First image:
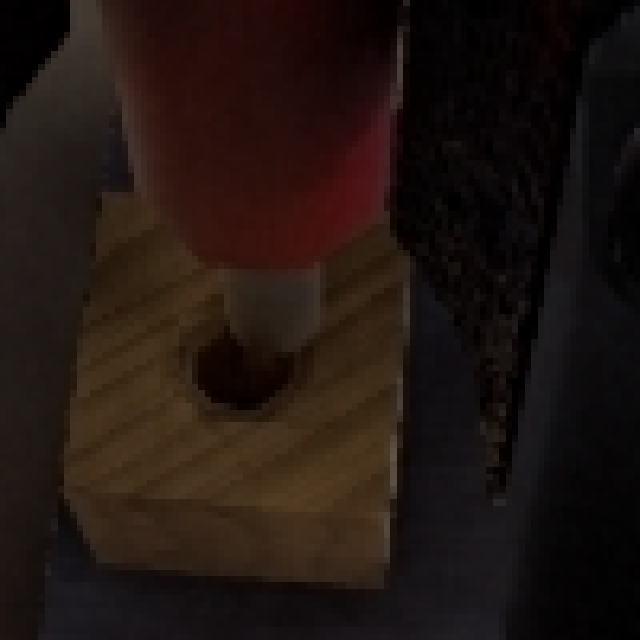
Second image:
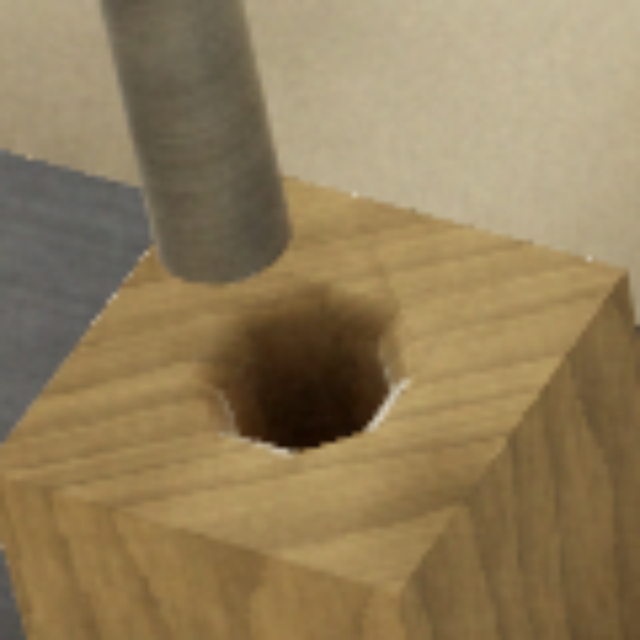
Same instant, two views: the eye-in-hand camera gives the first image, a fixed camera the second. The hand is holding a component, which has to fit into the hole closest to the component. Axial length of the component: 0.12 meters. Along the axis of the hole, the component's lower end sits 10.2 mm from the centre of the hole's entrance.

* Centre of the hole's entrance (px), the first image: x=240, y=350
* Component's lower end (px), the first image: x=273, y=311
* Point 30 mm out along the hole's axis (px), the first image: x=222, y=243
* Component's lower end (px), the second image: x=225, y=245
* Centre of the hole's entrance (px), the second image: x=304, y=368
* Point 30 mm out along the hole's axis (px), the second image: x=228, y=8
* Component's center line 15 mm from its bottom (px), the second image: x=184, y=59
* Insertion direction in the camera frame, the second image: [0.19, 0.62, 0.76]
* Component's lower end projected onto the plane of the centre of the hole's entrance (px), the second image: x=251, y=363
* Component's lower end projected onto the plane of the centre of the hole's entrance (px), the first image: x=277, y=345

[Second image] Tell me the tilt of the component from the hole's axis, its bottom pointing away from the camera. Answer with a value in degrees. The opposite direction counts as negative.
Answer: -2

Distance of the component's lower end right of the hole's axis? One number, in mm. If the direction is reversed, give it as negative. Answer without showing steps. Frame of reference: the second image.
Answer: -3.1

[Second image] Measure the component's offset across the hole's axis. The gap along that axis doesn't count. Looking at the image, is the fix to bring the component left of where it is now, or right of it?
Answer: The fix is to bring it right.

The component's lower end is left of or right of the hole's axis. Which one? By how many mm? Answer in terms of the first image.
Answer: Right, 3.5 mm

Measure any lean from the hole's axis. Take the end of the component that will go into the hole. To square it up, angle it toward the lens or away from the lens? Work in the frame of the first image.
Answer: Toward the lens
